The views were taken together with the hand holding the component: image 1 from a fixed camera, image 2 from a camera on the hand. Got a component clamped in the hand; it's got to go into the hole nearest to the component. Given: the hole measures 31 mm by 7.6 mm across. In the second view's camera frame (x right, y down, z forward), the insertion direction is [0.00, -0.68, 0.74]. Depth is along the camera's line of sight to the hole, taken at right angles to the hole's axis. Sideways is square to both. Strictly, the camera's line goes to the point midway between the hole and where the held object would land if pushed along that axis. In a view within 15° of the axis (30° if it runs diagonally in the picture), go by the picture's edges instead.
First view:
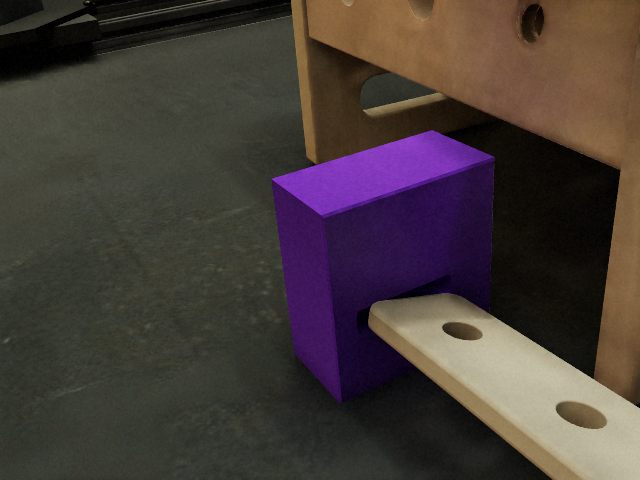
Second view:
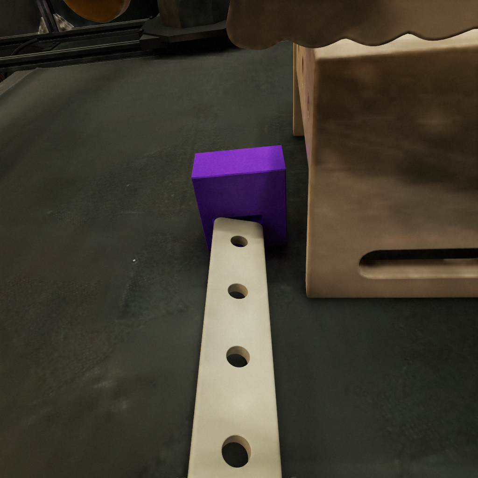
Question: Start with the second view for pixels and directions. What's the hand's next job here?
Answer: Tilt the component's rear end 3° to the far side, pivoting on its leading end. Twist it 15° counterclockwise, as seen from its rear end. Then guide it straight in.
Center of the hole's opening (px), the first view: (405, 303)
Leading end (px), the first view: (407, 306)
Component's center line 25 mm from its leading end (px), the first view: (467, 349)
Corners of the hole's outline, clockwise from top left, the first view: (356, 312), (451, 273), (451, 296), (358, 335)
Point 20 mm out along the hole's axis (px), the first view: (452, 340)
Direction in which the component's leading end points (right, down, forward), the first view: [-0.48, -0.34, 0.81]
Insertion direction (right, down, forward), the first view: [-0.49, -0.38, 0.78]
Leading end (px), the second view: (237, 222)
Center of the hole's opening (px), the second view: (237, 221)
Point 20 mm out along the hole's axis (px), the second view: (237, 243)
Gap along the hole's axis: 1.0 mm
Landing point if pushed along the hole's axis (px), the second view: (237, 221)
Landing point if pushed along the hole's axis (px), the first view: (405, 304)
